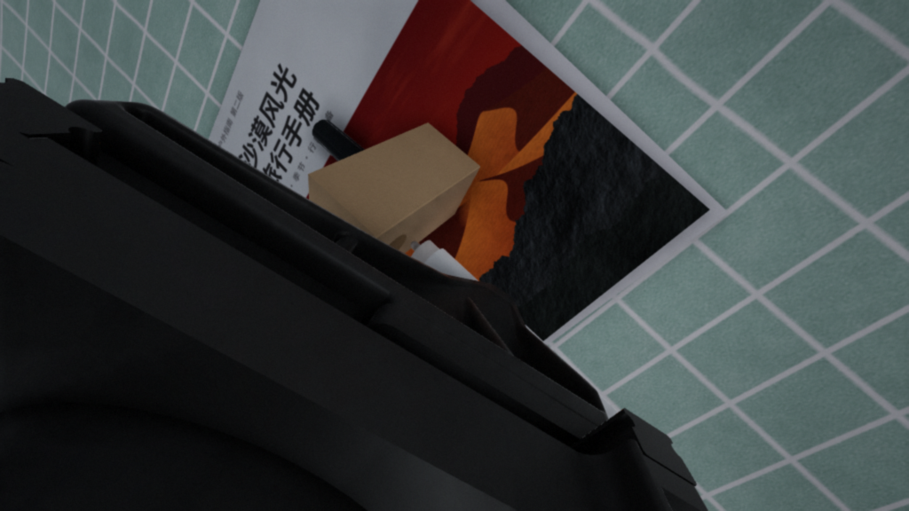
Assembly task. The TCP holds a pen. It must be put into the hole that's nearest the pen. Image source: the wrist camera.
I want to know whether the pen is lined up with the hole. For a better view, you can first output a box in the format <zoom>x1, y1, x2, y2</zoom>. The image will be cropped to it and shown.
<zoom>360, 180, 480, 300</zoom>
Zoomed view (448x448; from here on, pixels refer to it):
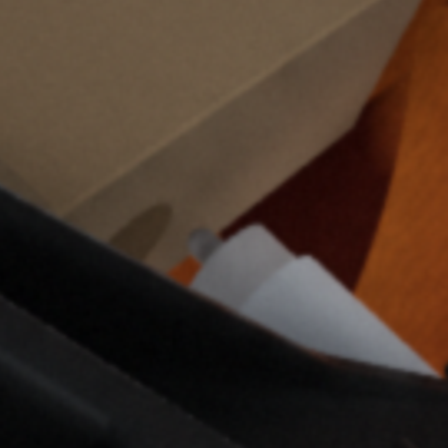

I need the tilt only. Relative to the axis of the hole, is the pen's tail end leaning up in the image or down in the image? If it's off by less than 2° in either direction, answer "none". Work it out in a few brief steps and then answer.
Leading end at (191, 232)
10 mm back along its center line: (248, 286)
If it were straight, that would be at (251, 286)
The difference has a component of 2.0 px down in the image
At about 8.27 px/mm, that's 2.0 / 8.27 = 0.2 mm
Its tail end leans asin(0.2 / 10) = 1° that way, so its leading end points up in the image
So: none

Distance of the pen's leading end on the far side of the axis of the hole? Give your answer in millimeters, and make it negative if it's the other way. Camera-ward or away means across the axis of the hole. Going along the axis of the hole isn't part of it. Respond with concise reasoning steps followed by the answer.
Leading end at (191, 232), hole at (123, 255)
Gap along the axis ≈ 3.2 mm
Pushed straight in, it lands at (172, 215)
Its miss has a component of 9.1 px away from the camera
Scale that way ≈ 2.28 px/mm
Offset = 9.1 / 2.28 = 4.0 mm
So: 4.0

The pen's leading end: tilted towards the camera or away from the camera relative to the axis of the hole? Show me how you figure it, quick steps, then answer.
Leading end at (191, 232)
10 mm back along its center line: (248, 286)
If it were straight, that would be at (251, 286)
The difference has a component of 1.5 px towards the camera
At about 1.52 px/mm, that's 1.5 / 1.52 = 1.0 mm
Its tail end leans asin(1.0 / 10) = 6° that way, so its leading end points away from the camera
So: Away

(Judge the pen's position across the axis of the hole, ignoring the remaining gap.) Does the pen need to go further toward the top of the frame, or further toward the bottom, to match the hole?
Further toward the bottom

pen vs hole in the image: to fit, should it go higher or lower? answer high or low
low

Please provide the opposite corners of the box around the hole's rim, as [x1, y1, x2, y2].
[71, 202, 172, 307]

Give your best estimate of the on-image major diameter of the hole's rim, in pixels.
139 px

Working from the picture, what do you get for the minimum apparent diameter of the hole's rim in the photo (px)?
39 px

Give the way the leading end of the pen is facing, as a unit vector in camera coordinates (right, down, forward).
[-0.72, -0.66, 0.22]

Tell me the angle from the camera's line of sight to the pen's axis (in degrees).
70°

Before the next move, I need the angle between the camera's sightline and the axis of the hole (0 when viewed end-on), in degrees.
74°
